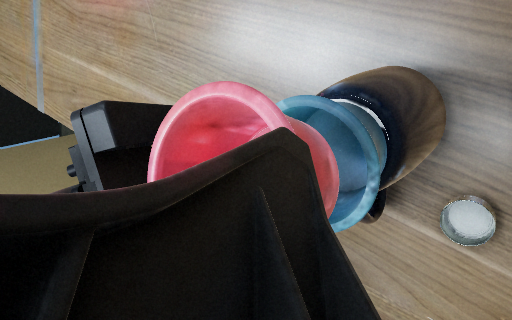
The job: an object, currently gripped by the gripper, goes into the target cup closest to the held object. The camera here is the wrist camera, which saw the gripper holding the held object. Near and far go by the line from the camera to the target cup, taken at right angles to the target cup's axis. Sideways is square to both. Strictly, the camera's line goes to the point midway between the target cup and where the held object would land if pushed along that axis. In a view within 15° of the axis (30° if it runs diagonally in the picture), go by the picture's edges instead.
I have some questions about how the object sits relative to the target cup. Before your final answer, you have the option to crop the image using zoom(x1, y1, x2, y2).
zoom(160, 0, 470, 310)
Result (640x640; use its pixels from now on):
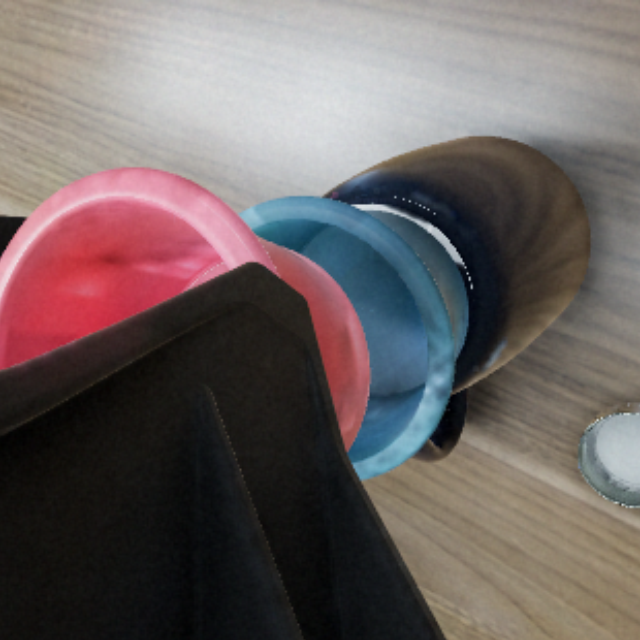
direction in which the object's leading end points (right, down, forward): [0.59, 0.00, 0.81]
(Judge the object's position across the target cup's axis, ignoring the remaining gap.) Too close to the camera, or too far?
Too close.
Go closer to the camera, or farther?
Farther.
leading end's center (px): (256, 371)
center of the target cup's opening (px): (303, 346)
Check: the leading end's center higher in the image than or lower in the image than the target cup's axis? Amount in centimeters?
0.0 cm
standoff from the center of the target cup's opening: 3.8 cm
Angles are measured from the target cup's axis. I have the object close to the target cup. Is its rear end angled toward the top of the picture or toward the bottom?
Top
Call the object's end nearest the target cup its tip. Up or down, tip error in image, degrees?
Down 13°
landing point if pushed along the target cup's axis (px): (333, 327)
